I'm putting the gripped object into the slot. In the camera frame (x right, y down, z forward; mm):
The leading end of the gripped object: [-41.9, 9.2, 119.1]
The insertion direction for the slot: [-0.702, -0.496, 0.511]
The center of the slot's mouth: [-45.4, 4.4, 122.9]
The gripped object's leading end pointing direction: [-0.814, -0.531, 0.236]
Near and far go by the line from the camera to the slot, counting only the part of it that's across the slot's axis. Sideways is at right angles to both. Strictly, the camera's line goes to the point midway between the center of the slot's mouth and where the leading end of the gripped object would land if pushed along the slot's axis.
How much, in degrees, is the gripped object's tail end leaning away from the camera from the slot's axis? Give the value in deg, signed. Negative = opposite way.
+15.5
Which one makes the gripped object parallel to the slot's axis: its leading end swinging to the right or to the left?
right
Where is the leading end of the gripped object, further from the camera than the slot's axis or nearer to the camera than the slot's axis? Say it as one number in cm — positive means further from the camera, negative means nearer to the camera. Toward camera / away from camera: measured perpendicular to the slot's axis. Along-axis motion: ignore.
+0.02
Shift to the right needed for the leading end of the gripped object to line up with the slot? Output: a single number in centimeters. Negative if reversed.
+0.19
